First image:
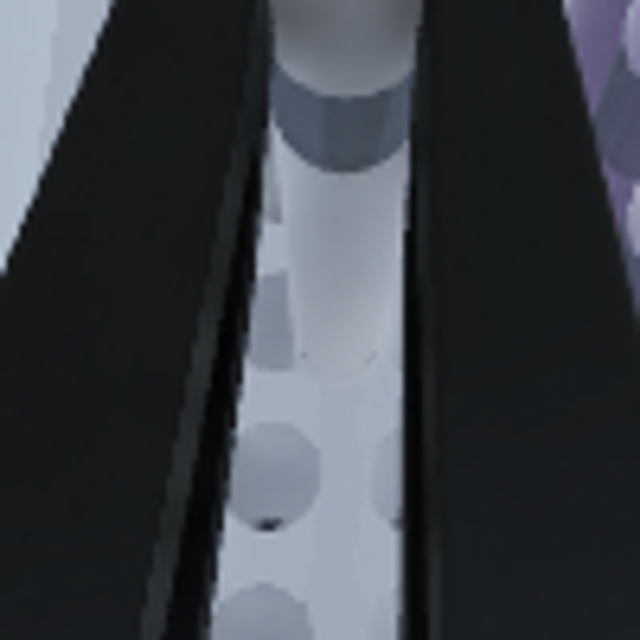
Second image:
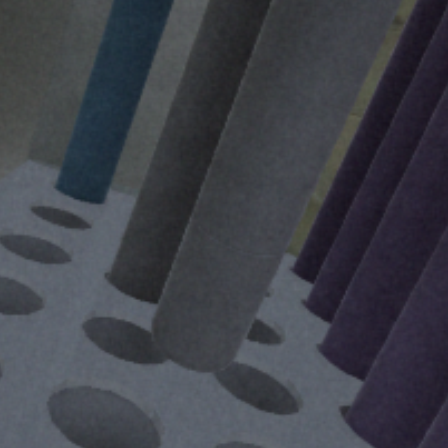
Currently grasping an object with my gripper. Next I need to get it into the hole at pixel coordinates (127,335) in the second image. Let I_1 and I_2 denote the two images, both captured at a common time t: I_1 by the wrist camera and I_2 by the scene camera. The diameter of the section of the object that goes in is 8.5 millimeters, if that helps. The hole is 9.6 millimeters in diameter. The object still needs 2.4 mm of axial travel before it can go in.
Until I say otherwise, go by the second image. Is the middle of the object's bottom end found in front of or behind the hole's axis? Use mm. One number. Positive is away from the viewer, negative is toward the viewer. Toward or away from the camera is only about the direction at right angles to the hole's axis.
-2.0

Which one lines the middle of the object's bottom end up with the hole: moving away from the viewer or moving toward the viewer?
Away

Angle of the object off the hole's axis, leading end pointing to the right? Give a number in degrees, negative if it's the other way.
0.4

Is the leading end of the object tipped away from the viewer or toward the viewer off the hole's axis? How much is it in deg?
7.6 deg away

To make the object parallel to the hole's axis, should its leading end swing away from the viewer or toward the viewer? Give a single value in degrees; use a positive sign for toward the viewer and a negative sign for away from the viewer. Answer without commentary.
7.6

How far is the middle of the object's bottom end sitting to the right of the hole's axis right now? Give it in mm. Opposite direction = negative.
6.0

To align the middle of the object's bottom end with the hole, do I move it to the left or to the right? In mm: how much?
6.0 mm left
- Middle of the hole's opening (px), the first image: (279, 319)
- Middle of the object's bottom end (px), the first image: (339, 342)
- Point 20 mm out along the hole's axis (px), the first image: (282, 254)
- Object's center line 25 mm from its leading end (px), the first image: (340, 299)
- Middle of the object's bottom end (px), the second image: (190, 347)
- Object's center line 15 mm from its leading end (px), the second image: (247, 211)
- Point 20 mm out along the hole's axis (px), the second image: (198, 150)
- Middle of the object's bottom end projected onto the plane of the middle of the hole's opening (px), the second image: (181, 368)
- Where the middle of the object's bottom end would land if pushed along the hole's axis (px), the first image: (338, 349)

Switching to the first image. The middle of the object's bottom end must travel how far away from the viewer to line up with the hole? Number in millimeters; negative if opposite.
2.5

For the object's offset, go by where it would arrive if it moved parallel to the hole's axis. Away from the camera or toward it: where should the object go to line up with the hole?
Away from it
